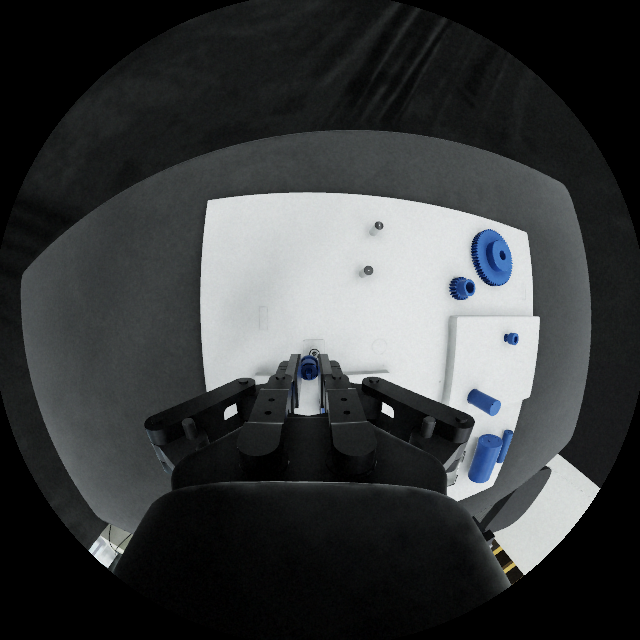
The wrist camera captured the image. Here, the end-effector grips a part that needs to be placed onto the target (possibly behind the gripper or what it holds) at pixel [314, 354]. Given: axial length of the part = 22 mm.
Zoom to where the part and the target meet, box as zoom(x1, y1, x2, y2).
zoom(270, 300, 370, 400)
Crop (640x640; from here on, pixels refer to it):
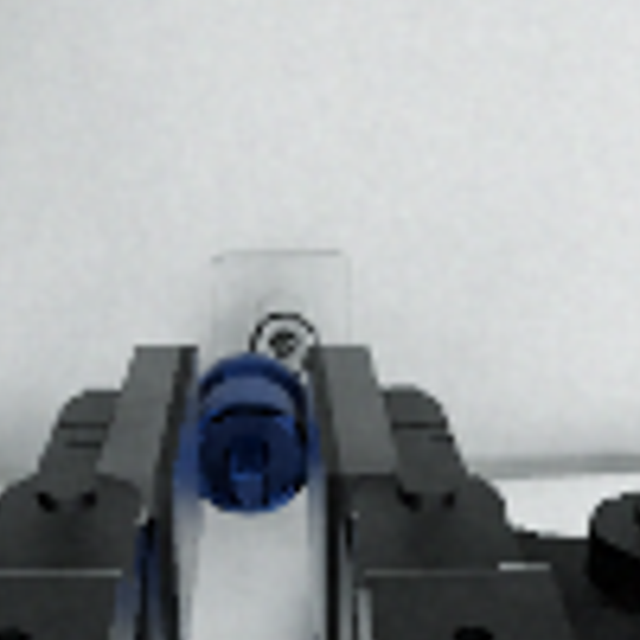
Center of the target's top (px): [284, 346]
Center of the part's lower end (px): [249, 409]
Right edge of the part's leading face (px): [312, 409]
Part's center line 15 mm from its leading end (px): [248, 460]
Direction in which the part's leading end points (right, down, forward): [-0.03, -0.17, 0.98]
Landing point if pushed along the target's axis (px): [249, 393]
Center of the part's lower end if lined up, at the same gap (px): [286, 360]

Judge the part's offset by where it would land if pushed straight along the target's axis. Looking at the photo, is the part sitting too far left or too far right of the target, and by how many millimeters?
Too far left, 4.2 mm

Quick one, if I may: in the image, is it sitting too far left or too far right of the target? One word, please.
left

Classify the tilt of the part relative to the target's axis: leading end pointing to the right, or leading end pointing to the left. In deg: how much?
1° right

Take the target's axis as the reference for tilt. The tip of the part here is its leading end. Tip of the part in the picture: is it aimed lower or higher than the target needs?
higher

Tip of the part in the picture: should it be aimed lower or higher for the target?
lower

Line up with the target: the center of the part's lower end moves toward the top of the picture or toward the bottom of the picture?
Up
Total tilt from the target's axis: 7°
